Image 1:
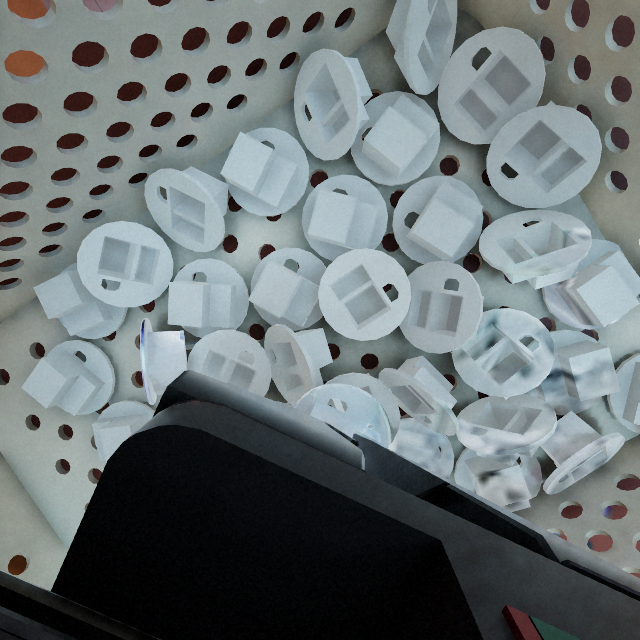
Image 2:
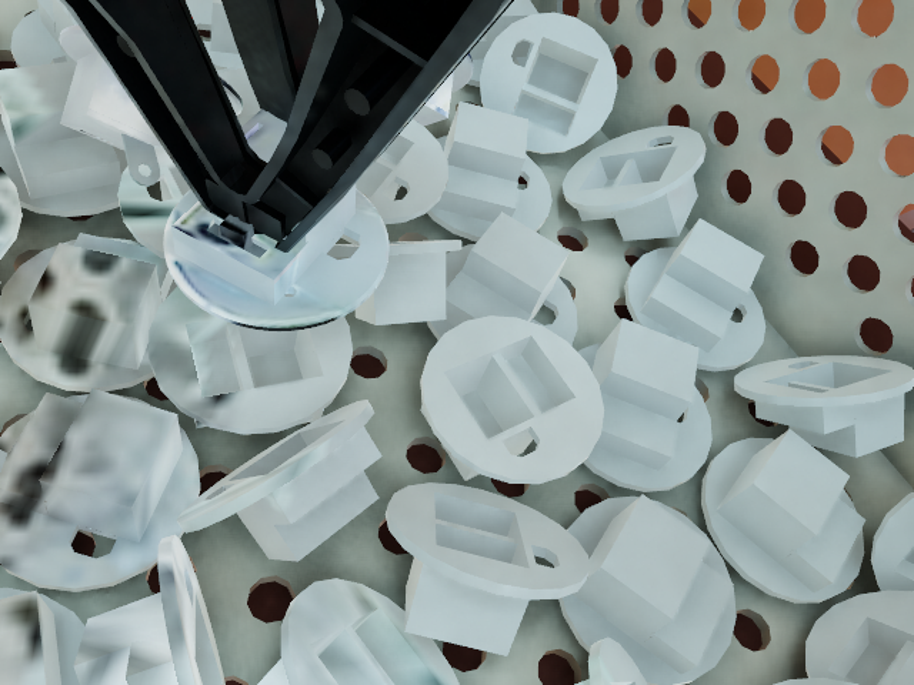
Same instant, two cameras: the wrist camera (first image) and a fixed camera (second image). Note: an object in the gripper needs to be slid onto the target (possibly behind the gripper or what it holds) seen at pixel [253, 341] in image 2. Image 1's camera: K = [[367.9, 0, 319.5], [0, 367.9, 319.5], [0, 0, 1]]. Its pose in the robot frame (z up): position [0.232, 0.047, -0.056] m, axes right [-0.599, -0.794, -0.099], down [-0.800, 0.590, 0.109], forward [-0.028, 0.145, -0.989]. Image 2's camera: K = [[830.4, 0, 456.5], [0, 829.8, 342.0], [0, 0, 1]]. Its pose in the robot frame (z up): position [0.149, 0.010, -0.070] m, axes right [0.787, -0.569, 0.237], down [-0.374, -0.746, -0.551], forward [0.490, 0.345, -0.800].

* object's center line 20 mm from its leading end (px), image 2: (279,151)
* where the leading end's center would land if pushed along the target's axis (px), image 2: (272,318)
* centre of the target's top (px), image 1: (355,417)

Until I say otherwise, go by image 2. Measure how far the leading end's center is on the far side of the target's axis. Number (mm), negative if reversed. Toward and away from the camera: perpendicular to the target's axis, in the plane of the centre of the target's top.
5.0

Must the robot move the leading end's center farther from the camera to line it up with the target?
no
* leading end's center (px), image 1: (338,430)
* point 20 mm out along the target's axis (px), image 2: (258,266)
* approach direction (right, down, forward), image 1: [0.10, -0.11, 0.99]
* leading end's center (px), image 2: (279,249)
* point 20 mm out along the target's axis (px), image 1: (354,440)
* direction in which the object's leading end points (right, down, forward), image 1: [0.12, -0.18, 0.98]
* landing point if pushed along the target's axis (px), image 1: (341,410)

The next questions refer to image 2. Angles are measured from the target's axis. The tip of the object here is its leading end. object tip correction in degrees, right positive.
-3.8

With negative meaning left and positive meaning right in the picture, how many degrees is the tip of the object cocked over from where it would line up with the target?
3.8°

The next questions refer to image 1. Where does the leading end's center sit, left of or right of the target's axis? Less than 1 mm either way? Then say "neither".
left
